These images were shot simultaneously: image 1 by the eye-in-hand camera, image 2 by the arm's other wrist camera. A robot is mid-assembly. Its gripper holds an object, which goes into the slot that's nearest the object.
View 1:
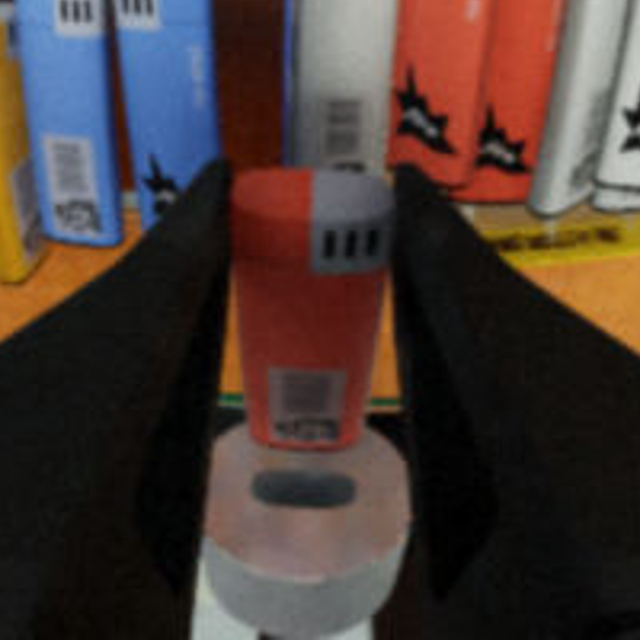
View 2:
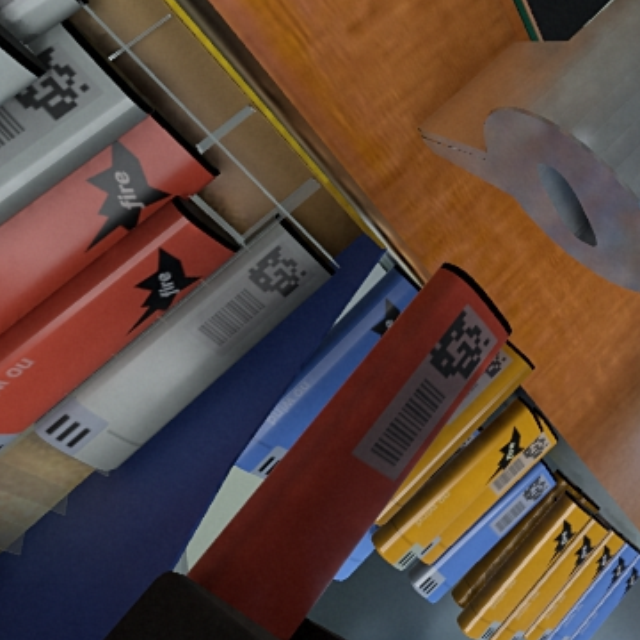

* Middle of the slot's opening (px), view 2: [567, 207]
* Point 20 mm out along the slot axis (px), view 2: [505, 267]
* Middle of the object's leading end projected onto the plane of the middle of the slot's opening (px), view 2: [570, 208]
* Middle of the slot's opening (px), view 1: [303, 489]
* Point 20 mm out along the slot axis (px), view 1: [305, 447]
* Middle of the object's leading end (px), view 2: [479, 298]
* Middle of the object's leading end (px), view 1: [305, 430]
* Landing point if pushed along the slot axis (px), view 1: [302, 492]
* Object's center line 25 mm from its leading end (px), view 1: [306, 379]

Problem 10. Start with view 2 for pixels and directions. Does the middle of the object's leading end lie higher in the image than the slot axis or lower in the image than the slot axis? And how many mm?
1 mm lower

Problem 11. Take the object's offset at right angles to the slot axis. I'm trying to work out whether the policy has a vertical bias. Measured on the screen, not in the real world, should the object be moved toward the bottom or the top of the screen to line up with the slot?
Top

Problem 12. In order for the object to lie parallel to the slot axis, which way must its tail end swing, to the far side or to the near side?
Far side

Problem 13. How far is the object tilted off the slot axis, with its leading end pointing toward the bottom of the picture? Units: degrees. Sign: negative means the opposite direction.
-8

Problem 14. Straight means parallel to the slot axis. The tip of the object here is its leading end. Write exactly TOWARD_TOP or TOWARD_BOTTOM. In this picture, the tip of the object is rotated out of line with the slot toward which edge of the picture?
TOWARD_TOP
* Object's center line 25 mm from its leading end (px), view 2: [405, 394]
